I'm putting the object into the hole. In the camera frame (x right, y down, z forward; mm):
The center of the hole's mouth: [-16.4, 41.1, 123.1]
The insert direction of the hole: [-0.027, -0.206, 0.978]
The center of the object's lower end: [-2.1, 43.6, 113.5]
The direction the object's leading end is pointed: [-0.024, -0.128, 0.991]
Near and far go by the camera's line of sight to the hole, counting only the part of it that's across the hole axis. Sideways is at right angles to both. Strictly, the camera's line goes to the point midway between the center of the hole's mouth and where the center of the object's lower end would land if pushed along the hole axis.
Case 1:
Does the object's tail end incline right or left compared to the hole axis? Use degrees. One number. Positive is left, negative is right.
1
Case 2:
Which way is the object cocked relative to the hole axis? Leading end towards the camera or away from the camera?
away
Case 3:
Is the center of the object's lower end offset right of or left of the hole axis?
right
